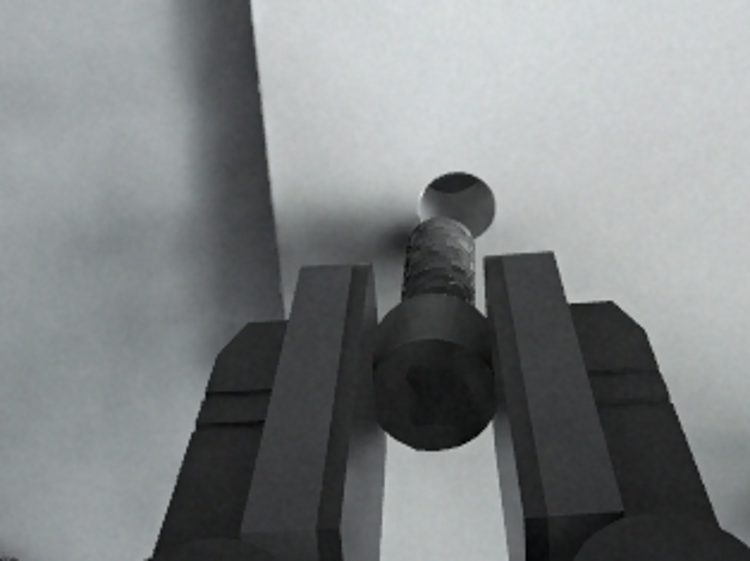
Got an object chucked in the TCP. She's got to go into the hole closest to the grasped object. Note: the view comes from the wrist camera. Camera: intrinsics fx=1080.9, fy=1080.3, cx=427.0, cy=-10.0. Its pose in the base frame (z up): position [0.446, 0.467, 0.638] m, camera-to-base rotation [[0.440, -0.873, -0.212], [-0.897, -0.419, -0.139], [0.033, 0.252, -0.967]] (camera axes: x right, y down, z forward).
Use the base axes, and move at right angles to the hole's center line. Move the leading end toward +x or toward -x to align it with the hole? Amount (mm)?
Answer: +x, 4.4 mm

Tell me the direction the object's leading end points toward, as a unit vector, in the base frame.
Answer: [0.05, -0.05, -1.00]

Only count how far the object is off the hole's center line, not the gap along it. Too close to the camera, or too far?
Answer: Too far.

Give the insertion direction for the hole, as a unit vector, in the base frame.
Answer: [0.00, 0.00, -1.00]

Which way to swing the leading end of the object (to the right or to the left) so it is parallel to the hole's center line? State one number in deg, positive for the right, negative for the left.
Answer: -4.2

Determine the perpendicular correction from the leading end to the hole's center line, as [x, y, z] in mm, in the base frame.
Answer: [4.4, 0.0, 0.0]

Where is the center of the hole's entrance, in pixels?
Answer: [456, 208]

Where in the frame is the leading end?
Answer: [440, 246]

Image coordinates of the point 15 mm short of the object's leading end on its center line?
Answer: [436, 318]

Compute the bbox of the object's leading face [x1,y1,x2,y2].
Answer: [406, 215, 474, 276]

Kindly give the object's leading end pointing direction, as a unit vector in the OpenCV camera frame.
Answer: [0.04, -0.27, 0.96]

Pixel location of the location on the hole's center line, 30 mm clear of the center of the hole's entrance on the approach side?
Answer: [476, 355]

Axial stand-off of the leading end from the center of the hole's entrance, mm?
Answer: 1.8 mm

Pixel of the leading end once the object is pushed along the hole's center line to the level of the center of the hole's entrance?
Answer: [440, 239]

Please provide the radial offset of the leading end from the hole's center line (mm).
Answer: 4.4 mm
